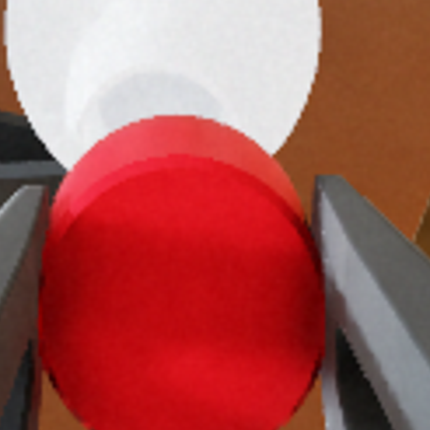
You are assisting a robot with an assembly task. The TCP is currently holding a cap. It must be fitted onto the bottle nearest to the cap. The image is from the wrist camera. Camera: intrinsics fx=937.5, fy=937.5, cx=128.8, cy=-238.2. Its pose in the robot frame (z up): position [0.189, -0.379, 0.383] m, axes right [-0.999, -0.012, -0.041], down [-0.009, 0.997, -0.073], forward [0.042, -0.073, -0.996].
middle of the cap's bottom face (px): (177, 248)
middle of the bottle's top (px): (158, 149)
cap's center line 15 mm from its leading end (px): (181, 311)
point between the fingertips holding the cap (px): (178, 230)
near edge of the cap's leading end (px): (177, 113)
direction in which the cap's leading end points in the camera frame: [0.02, 0.09, 1.00]
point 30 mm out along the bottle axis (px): (156, 239)
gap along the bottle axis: 24 mm
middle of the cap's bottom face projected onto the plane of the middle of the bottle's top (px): (175, 173)
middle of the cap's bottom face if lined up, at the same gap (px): (156, 218)

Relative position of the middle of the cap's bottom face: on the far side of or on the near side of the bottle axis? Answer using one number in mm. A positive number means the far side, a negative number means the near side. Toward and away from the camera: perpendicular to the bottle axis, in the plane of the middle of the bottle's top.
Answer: 3

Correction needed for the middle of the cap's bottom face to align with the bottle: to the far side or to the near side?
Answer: near side

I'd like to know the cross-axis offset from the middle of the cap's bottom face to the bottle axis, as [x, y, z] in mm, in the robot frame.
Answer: [2.5, -3.4, 0.0]

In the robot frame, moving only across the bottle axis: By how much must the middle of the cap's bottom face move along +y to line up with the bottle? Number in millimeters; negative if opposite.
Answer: -3

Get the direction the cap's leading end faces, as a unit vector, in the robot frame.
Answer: [0.02, 0.02, -1.00]
